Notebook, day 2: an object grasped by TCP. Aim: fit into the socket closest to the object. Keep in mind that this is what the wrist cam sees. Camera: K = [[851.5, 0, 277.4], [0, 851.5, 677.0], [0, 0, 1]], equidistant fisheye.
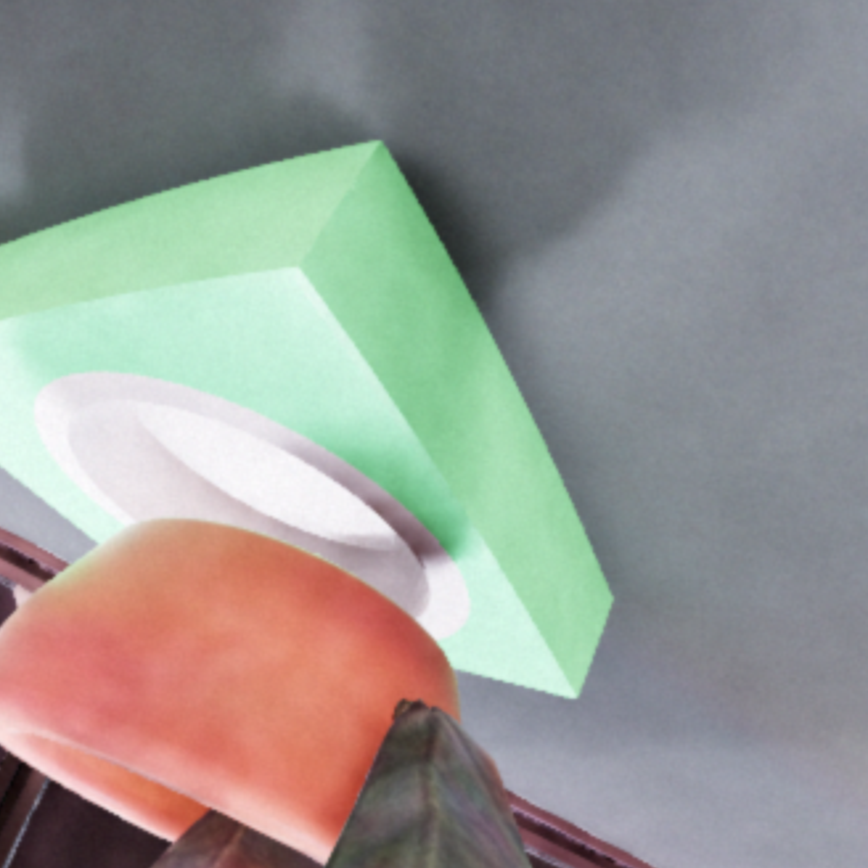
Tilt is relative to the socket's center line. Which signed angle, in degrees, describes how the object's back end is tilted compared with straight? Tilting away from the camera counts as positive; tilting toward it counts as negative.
-7°
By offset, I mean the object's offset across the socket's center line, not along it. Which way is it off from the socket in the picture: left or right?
Right
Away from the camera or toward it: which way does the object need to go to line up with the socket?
away
